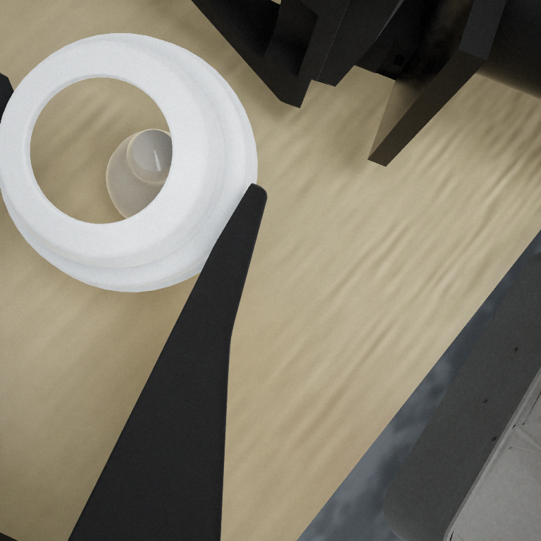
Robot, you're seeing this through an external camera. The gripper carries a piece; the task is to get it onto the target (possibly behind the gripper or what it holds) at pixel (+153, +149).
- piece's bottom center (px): [134, 167]
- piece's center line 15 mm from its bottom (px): [113, 157]
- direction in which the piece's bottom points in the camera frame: [0.03, -0.05, 1.00]
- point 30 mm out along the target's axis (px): [150, 95]
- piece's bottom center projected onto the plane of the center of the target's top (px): [135, 175]
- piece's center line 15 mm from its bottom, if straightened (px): [129, 144]

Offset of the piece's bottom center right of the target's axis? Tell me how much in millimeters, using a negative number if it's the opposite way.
-4.6

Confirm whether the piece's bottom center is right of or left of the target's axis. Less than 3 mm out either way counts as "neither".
left

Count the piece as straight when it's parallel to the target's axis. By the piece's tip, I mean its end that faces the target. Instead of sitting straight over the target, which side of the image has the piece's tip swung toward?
Right

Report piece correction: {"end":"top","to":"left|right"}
{"end":"top","to":"right"}

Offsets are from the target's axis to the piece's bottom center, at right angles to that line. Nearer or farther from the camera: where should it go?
farther

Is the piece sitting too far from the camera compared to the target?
No

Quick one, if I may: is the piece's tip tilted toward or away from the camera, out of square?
Away
